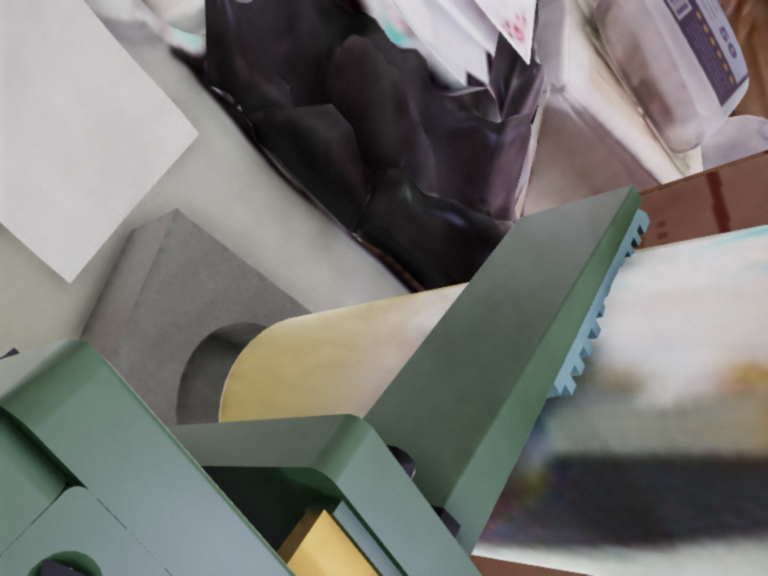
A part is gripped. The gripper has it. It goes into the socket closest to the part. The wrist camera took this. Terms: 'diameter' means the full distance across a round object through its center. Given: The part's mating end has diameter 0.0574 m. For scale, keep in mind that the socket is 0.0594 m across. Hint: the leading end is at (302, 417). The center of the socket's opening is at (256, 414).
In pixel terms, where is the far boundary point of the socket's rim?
(320, 403)

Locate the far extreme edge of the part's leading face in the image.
(373, 406)

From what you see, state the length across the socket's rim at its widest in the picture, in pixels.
192 px

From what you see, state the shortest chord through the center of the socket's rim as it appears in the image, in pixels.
144 px

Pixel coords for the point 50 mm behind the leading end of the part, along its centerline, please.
(430, 417)

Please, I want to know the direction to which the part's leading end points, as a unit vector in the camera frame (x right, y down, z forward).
[-0.69, 0.13, 0.72]

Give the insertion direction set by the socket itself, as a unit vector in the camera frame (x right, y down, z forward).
[-0.78, 0.23, 0.58]

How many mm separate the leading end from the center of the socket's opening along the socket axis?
24.8 mm

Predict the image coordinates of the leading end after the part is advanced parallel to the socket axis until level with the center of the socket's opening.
(244, 427)

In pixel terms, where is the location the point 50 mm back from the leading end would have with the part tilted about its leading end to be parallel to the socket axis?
(448, 392)

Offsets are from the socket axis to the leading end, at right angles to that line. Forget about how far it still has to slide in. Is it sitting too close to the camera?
Yes

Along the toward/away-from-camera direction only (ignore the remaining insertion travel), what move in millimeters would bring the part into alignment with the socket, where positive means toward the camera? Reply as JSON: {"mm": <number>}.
{"mm": -5.5}

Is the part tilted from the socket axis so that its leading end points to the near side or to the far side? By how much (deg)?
far side, 9°

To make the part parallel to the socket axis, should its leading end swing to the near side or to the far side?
near side

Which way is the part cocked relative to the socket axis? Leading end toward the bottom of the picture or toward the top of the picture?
up

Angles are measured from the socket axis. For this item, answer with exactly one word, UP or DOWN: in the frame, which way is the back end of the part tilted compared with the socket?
DOWN
